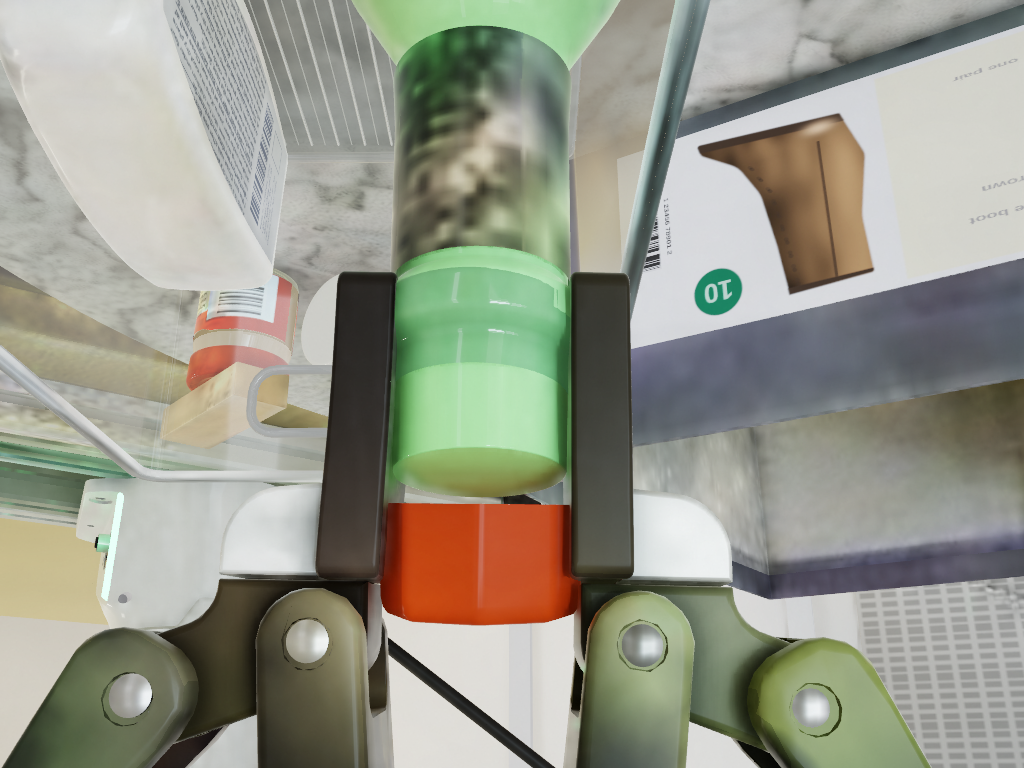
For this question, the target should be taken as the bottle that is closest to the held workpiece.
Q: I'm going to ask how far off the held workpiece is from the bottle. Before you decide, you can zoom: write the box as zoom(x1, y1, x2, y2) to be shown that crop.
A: zoom(280, 330, 620, 670)
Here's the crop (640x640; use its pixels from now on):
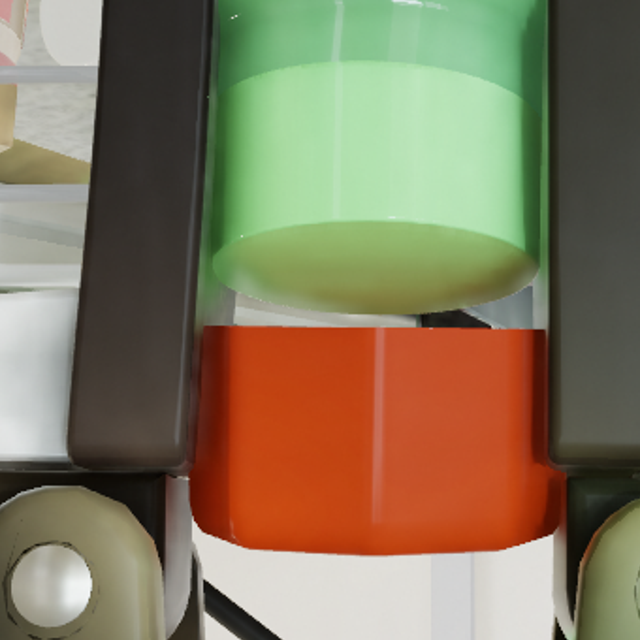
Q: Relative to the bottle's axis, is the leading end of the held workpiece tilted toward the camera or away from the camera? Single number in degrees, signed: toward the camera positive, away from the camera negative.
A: 15
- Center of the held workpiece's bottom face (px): [379, 326]
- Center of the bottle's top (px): [374, 272]
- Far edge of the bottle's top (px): [374, 317]
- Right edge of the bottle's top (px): [541, 274]
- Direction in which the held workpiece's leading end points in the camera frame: [0.01, -0.99, 0.12]
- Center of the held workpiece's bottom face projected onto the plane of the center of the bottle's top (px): [380, 273]
